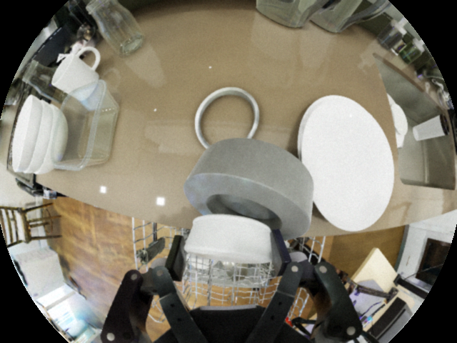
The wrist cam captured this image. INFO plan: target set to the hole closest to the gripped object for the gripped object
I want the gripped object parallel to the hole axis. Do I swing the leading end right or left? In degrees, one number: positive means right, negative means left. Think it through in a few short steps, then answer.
Leading end at (231, 227)
20 mm back along its center line: (228, 249)
If it were straight, that would be at (223, 247)
The difference has a component of 5.4 px right
At about 1.19 px/mm, that's 5.4 / 1.19 = 4.5 mm
Its back end leans asin(4.5 / 20) = 13° that way, so its leading end points left
Final answer: 13

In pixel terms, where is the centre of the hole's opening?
(242, 217)

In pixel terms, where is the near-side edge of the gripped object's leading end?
(235, 214)

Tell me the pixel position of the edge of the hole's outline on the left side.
(205, 202)

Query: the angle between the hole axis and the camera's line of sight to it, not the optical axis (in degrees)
69

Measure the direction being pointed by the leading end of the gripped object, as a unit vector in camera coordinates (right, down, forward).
[0.13, -0.79, 0.59]

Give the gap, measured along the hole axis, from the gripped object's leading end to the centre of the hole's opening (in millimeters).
13.0

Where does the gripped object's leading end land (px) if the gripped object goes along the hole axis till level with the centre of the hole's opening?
(236, 214)

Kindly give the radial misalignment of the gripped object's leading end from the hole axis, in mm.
5.7
